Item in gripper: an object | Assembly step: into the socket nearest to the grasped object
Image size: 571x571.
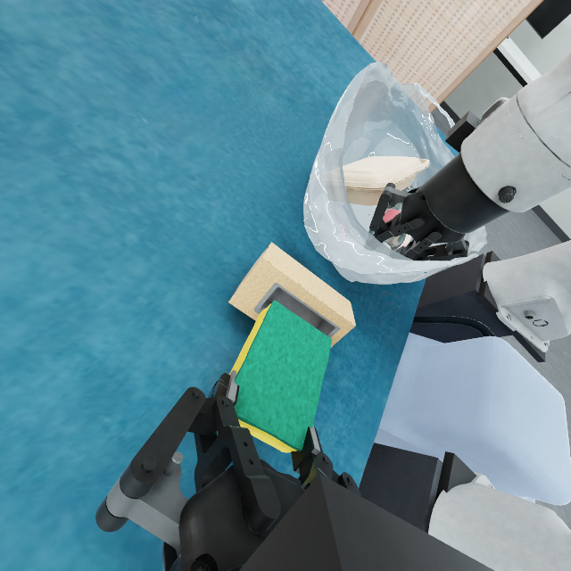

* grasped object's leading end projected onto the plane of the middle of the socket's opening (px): (295, 320)

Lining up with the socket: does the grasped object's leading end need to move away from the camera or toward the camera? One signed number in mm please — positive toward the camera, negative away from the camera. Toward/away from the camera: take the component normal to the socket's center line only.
+2

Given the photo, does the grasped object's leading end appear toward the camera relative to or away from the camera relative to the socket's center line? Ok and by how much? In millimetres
away, 2 mm
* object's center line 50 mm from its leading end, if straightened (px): (290, 361)
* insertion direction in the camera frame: [0.12, -0.43, 0.89]
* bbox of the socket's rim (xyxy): [257, 285, 336, 349]

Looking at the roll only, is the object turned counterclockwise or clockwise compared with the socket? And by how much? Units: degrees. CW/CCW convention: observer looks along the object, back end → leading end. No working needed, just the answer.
0°
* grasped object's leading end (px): (295, 325)

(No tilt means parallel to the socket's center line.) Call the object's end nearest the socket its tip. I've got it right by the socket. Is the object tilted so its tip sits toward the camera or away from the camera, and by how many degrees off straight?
Tip toward the camera, 20°

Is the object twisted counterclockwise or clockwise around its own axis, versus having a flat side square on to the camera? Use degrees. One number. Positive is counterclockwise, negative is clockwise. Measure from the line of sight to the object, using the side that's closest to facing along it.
-22
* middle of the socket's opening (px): (296, 319)

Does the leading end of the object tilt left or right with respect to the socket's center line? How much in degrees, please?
right, 10°

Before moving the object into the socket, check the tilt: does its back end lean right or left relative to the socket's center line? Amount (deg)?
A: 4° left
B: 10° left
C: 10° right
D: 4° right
B
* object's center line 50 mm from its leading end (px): (278, 371)
